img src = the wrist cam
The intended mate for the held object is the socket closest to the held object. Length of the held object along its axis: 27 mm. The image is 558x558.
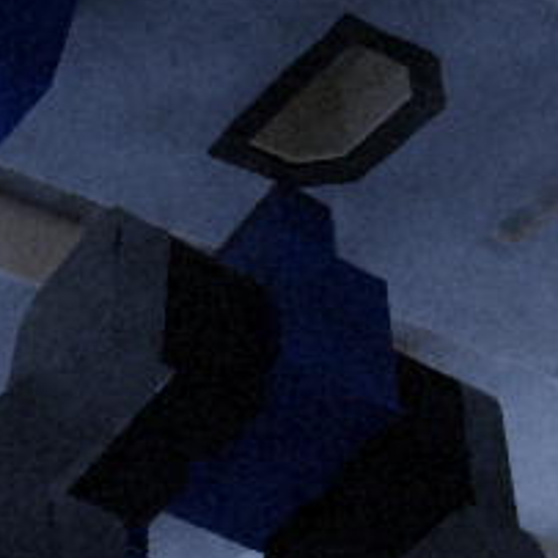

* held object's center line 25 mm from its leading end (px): (267, 443)
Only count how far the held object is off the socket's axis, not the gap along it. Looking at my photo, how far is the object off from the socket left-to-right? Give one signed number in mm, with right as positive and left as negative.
-7.5 mm
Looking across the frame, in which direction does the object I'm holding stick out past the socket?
To the left.
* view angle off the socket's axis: 49 degrees
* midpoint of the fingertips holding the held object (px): (265, 336)
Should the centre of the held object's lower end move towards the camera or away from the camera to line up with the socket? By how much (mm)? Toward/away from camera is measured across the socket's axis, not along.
towards, 8.6 mm
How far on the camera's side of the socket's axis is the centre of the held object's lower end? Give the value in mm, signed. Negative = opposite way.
-8.6
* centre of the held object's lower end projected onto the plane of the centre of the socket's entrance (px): (264, 173)
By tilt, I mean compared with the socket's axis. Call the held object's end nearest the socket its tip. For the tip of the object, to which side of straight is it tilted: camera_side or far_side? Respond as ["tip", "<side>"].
["tip", "far_side"]
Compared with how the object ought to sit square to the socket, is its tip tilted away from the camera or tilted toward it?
Away from the camera
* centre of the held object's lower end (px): (265, 252)
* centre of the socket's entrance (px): (338, 115)
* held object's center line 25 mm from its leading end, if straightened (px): (268, 482)
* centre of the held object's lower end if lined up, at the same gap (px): (342, 194)
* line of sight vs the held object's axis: 41 degrees
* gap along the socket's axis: 9.9 mm
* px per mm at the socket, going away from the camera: 6.7
